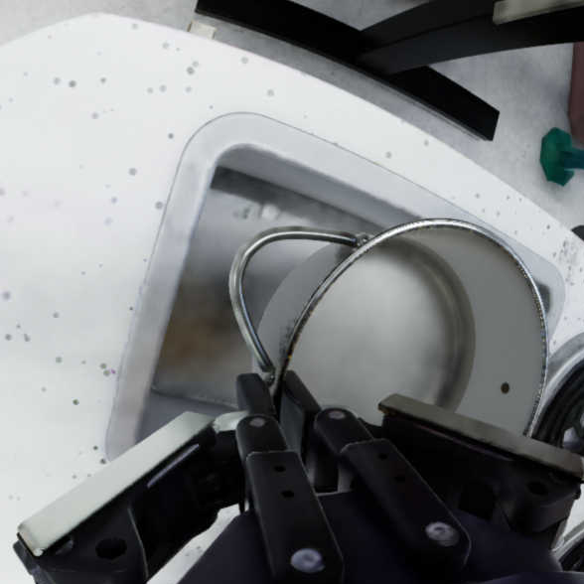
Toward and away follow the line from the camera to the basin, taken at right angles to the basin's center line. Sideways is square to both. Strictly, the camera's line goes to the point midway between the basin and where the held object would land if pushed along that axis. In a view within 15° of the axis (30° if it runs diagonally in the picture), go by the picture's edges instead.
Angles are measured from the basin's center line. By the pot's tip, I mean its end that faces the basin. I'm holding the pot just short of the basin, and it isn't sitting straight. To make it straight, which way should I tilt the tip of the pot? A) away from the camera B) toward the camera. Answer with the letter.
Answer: B

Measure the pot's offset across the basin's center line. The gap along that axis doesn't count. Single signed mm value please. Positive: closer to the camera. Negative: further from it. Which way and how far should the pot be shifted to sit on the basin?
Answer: -20

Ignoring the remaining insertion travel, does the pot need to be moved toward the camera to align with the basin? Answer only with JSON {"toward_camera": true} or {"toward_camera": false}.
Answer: {"toward_camera": false}

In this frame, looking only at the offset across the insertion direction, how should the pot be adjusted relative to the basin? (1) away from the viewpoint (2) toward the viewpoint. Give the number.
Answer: 1

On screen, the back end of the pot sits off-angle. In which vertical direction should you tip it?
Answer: Down
